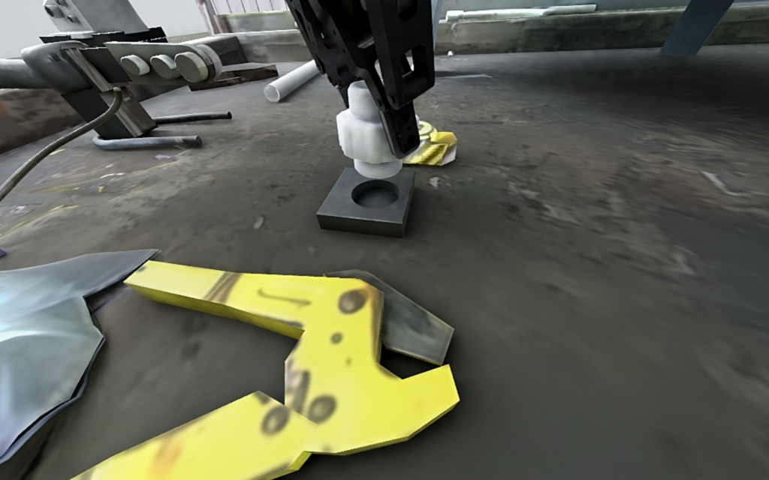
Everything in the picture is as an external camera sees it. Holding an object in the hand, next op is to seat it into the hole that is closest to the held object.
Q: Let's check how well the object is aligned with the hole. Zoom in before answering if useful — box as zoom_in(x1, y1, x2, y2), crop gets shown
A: zoom_in(290, 90, 460, 260)
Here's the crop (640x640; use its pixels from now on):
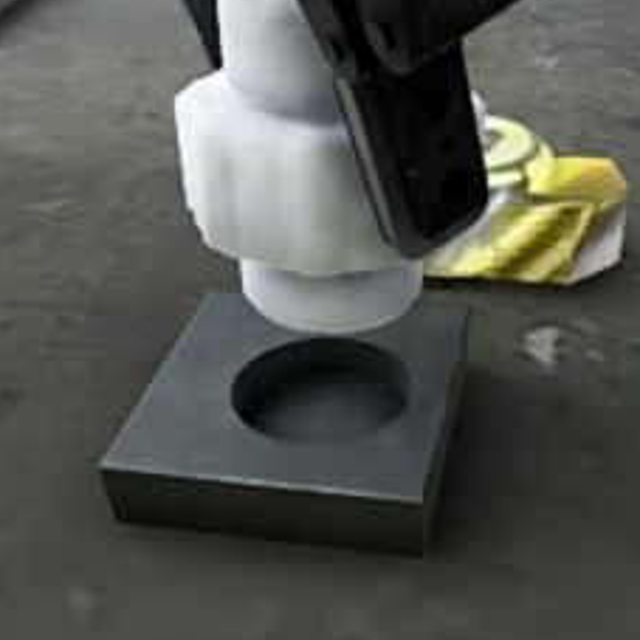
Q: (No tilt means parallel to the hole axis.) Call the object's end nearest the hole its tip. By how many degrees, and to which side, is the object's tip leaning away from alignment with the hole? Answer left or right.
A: 3 degrees, left
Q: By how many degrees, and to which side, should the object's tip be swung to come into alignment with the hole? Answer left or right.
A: 3 degrees, right
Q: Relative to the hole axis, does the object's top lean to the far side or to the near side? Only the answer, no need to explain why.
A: far side
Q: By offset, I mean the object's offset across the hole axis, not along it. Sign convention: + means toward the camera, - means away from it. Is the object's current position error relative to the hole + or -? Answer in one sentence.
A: The error is -.
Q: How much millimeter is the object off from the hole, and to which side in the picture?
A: 4.5 mm to the right
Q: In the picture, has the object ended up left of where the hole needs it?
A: No
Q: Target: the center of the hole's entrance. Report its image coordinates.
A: (321, 386)
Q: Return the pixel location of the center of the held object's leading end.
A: (332, 293)
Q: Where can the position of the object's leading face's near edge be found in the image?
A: (336, 335)
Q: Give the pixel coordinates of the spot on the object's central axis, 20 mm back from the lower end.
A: (331, 211)
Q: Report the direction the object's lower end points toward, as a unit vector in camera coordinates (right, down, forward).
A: [0.00, 0.73, 0.68]
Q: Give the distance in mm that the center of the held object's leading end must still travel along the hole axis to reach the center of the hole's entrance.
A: 17.0 mm
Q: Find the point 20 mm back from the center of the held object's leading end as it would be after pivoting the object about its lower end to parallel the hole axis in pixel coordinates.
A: (327, 213)
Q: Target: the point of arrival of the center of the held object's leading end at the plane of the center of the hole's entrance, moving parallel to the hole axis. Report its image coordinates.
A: (336, 353)
